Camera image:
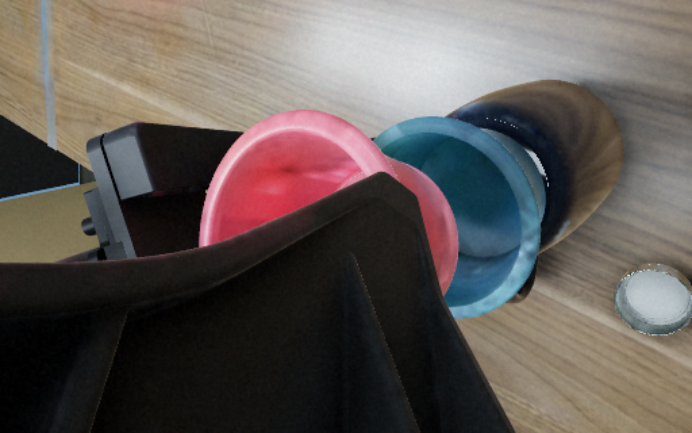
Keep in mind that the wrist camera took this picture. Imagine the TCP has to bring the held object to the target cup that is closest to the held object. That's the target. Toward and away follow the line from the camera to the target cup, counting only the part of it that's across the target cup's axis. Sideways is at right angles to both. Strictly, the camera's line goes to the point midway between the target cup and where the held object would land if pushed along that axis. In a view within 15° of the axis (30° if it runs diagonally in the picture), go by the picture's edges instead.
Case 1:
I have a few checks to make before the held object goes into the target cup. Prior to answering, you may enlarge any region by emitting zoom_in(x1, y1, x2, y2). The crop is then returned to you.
zoom_in(280, 30, 600, 350)
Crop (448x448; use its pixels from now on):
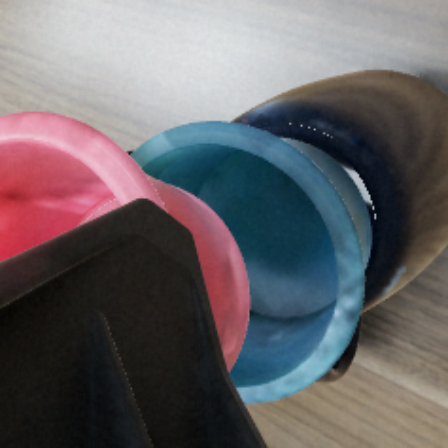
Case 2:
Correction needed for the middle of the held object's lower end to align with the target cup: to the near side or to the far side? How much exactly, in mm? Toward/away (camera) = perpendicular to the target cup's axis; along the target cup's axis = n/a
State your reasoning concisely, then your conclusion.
Leading end at (145, 298), target cup at (211, 270)
Gap along the axis ≈ 29.4 mm
Pushed straight in, it lands at (202, 266)
Its miss has a component of 6.2 px to the far side
Scale that way ≈ 3.34 px/mm
Offset = 6.2 / 3.34 = 1.9 mm
Answer: near side, 1.9 mm
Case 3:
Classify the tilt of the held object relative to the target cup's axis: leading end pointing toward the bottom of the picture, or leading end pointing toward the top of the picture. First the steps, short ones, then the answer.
Leading end at (145, 298)
10 mm back along its center line: (121, 300)
If it were straight, that would be at (122, 311)
The difference has a component of 10.6 px toward the top of the picture
At about 4.56 px/mm, that's 10.6 / 4.56 = 2.3 mm
Its back end leans asin(2.3 / 10) = 13° that way, so its leading end points toward the bottom of the picture
Answer: down
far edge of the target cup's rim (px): (125, 319)
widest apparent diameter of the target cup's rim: 252 px
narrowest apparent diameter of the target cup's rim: 220 px
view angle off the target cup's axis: 30°
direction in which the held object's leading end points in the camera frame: [0.59, 0.00, 0.81]
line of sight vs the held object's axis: 32°
